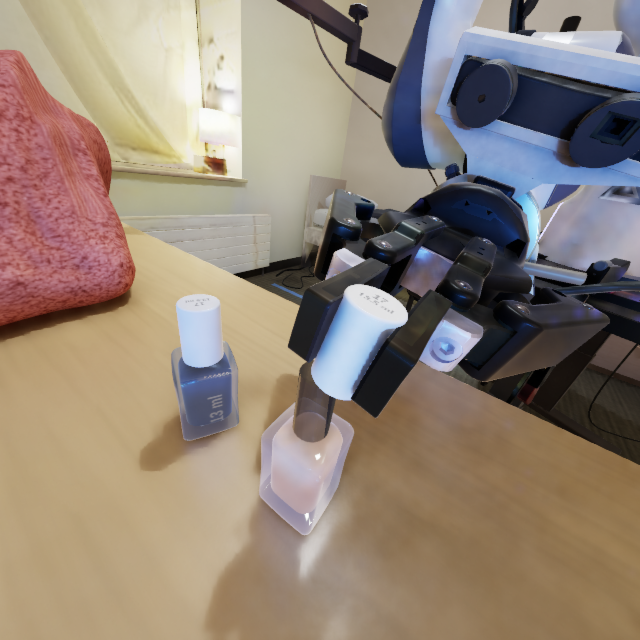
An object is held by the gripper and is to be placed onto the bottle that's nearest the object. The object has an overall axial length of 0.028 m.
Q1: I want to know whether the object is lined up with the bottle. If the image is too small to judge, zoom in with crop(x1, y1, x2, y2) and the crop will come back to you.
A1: crop(240, 270, 440, 470)
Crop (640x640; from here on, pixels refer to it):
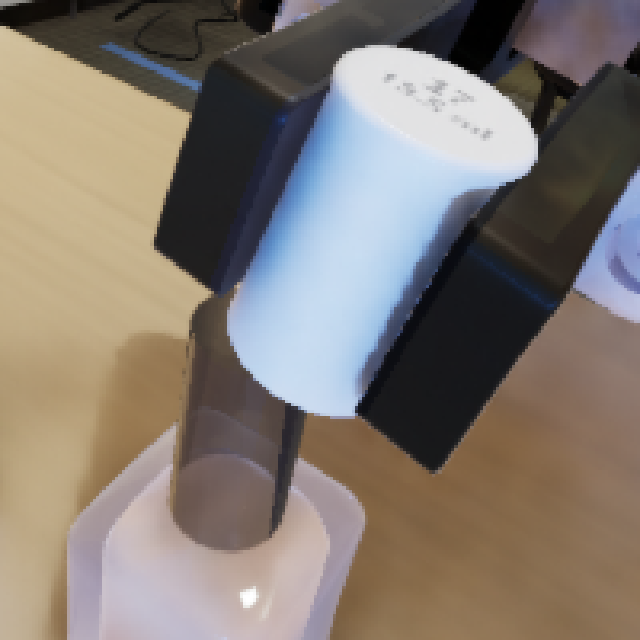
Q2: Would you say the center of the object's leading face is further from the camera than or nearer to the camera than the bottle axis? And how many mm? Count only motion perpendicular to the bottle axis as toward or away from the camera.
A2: Nearer, 2 mm
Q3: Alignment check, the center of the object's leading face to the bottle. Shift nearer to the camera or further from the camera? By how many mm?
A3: Further, 2 mm
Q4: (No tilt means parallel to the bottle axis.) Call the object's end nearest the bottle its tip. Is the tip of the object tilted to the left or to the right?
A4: The tip is tilted to the left.
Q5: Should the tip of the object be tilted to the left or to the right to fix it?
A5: The tip should be tilted to the right.
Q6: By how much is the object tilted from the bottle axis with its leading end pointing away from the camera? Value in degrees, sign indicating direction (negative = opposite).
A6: +4
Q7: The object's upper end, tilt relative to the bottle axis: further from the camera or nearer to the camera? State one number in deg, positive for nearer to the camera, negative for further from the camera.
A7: +4
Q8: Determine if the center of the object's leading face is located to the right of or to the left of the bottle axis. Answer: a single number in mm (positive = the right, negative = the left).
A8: +6
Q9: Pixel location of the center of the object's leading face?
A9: (314, 341)
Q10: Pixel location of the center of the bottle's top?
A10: (257, 328)
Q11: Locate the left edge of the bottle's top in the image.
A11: (190, 314)
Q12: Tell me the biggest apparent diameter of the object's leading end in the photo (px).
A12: 186 px
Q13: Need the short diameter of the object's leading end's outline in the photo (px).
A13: 125 px
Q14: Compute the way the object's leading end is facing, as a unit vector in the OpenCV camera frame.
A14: [-0.31, 0.78, 0.54]
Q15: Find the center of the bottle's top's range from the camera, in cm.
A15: 8.3 cm
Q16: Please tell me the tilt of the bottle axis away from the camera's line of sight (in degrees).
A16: 50 deg
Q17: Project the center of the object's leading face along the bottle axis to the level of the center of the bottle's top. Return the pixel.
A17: (311, 357)
